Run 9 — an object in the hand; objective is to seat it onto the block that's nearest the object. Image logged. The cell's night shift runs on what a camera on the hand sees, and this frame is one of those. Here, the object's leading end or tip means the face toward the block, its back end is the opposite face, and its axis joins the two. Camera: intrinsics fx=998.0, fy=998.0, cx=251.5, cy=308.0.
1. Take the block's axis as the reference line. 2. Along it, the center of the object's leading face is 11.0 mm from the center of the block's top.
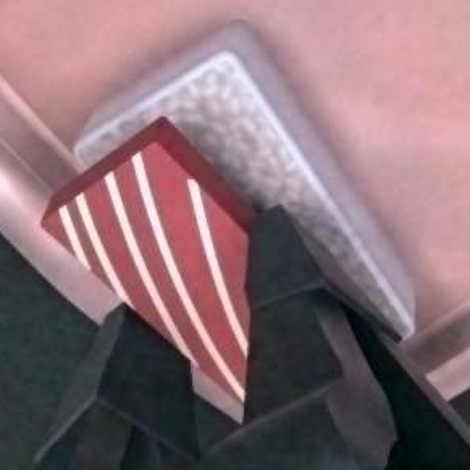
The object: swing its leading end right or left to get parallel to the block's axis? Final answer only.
Right
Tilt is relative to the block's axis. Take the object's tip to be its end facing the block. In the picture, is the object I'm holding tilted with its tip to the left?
Yes
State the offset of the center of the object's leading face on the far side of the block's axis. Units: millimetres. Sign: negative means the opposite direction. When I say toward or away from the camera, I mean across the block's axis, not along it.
2.7
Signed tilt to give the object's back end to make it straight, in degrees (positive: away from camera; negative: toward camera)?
-5.6°
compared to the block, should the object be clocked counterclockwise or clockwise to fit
clockwise
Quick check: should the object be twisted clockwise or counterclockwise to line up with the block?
clockwise
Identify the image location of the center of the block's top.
[249, 247]
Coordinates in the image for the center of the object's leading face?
[239, 287]
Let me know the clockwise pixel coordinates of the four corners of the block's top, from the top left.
[68, 152], [227, 51], [418, 336], [268, 405]
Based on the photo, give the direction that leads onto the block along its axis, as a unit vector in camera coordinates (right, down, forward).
[0.10, -0.54, 0.84]
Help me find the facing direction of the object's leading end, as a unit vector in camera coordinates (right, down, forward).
[0.07, -0.62, 0.78]
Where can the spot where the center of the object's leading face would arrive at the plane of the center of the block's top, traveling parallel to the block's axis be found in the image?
[246, 258]
